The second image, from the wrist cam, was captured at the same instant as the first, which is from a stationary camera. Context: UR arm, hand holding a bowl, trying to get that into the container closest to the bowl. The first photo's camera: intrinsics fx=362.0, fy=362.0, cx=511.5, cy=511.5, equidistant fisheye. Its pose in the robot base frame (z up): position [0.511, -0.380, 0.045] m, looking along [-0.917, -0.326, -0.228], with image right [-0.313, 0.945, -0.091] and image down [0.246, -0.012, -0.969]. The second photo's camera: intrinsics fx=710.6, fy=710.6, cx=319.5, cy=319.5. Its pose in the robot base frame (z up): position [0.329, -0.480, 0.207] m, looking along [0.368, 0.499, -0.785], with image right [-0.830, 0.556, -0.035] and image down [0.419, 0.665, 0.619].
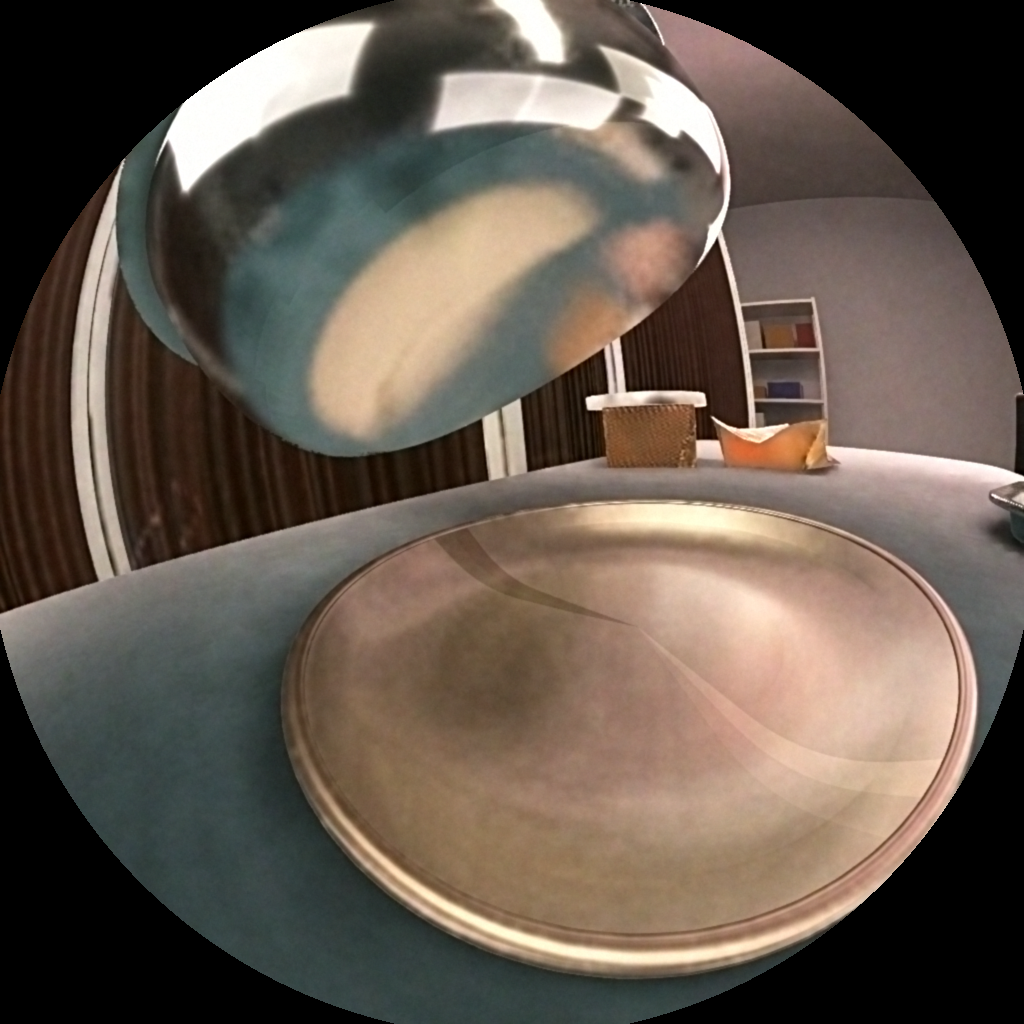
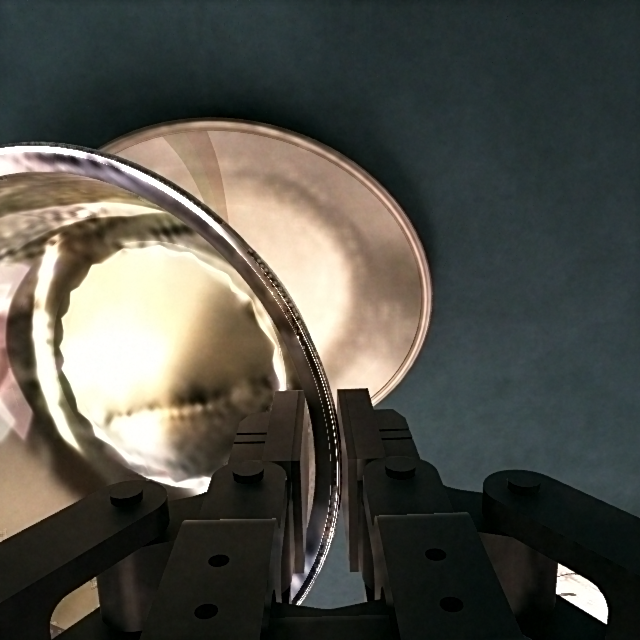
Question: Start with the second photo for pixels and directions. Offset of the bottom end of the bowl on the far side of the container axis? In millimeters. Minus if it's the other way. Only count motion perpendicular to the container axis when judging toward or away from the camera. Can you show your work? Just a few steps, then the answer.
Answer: The second photo: leading end at [166, 368], container at [232, 309]
The first photo: leading end at [540, 351], container at [640, 569]
Let g be the gap along the axis, d the offset away from the second photo's camera, and s the offset to the right in the second photo
s ≈ -15.0 mm
In the second photo it looks 20.2 mm out along the axis: 0.62 g + 0.78 d + 0.04 s = 20.2
In the first photo it looks 39.1 mm out along the axis: 0.92 g - 0.3 d + 0.26 s = 39.1
Solving: g = 44.0 mm, d = -8.3 mm
So: -8.3
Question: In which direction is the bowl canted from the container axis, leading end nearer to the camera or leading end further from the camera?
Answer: further
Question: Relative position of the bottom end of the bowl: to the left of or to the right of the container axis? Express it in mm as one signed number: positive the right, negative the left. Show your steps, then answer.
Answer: Leading end at [166, 368], container at [232, 309]
Gap along the axis ≈ 44.0 mm
Pushed straight in, it lands at [193, 279]
Its miss has a component of 45.0 px to the left
Scale that way ≈ 3.0 px/mm
Offset = 45.0 / 3.0 = 15.0 mm
So: -15.0
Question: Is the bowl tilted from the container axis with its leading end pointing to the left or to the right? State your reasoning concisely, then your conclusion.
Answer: Leading end at [166, 368]
30 mm back along its center line: [104, 409]
If it were straight, that would be at [142, 449]
The difference has a component of 45.3 px to the left
At about 4.14 px/mm, that's 45.3 / 4.14 = 10.9 mm
Its rear end leans asin(10.9 / 30) = 21° that way, so its leading end points to the right
So: right
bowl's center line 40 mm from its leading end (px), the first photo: [442, 216]
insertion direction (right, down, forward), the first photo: [0.09, 0.97, 0.23]
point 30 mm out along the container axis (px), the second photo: [219, 368]
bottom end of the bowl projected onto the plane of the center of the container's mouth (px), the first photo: [557, 573]
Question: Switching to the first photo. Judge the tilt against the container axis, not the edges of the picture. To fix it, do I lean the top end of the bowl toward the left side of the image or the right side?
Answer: Right side
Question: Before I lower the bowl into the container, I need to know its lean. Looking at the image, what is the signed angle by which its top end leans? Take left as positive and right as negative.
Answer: 26°
